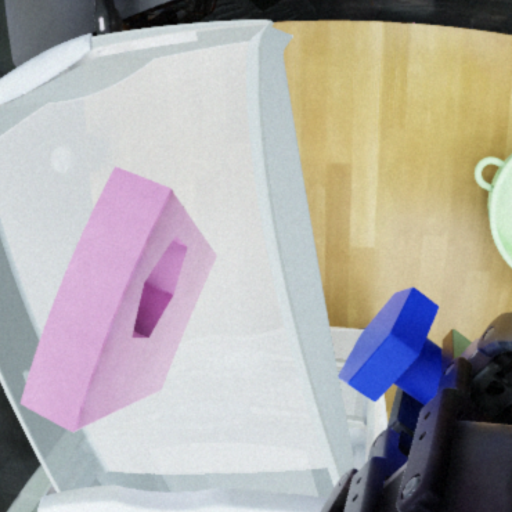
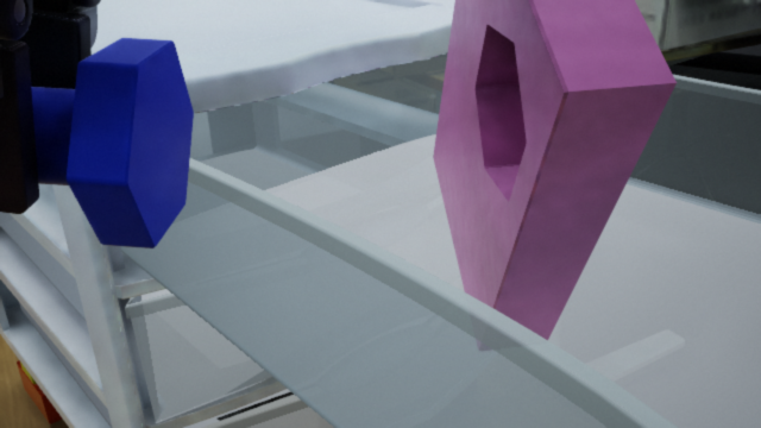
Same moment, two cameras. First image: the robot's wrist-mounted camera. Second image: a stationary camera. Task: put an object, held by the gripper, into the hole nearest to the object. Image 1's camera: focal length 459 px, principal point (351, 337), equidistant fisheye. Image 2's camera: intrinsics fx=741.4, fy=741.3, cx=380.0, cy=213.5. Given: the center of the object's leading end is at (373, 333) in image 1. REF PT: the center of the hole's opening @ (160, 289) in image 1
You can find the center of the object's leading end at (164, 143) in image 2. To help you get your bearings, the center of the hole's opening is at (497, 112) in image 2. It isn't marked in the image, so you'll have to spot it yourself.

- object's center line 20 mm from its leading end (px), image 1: (413, 362)
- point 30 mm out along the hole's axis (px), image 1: (223, 317)
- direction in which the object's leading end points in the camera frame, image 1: [-0.81, -0.57, -0.15]
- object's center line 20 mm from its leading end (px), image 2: (81, 138)
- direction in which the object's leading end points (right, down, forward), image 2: [1.00, 0.06, -0.02]
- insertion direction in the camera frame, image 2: [0.99, -0.10, 0.11]
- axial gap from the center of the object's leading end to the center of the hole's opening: 87.5 mm
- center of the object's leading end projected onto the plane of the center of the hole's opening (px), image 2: (525, 112)
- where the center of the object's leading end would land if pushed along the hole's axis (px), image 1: (167, 245)

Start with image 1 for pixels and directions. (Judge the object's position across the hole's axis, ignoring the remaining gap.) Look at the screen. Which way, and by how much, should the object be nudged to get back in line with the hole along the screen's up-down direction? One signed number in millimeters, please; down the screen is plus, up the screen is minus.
+17.5 mm

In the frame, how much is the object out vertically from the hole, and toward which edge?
17.5 mm, toward the top edge

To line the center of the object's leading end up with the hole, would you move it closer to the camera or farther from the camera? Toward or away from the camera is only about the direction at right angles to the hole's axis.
farther

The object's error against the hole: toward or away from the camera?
Toward

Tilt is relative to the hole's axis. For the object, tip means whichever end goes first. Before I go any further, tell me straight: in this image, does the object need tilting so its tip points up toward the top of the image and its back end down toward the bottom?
No

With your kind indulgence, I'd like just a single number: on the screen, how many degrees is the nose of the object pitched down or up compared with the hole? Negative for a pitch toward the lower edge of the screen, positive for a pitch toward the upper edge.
+12°

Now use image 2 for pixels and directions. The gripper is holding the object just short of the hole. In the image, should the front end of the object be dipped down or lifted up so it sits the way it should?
up

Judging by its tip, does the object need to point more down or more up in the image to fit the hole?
up
